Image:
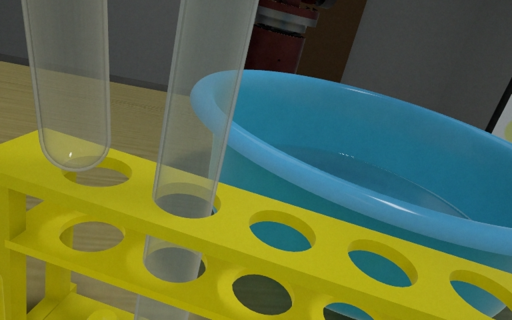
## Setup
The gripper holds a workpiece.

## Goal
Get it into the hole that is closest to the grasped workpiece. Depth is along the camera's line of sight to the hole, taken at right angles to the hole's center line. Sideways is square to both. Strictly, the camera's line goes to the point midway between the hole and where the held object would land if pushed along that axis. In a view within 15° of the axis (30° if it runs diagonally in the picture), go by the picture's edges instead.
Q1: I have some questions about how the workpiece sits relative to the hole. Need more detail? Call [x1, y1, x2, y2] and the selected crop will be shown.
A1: [0, 0, 290, 290]
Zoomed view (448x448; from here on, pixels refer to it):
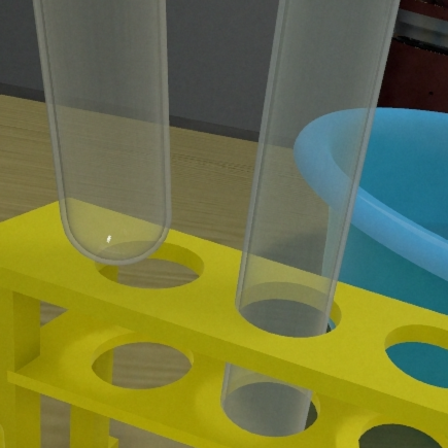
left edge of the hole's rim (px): (93, 260)
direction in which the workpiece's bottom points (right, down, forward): [-0.15, 0.87, 0.47]
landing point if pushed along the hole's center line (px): (120, 269)
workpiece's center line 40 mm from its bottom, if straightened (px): (133, 58)
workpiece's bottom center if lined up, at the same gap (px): (152, 253)
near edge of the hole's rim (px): (150, 289)
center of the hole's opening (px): (151, 263)
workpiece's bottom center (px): (121, 258)

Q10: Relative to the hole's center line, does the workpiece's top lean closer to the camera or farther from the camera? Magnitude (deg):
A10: closer, 3°
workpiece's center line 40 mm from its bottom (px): (105, 58)

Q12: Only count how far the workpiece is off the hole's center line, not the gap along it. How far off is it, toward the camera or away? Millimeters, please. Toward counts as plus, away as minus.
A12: +3.2 mm
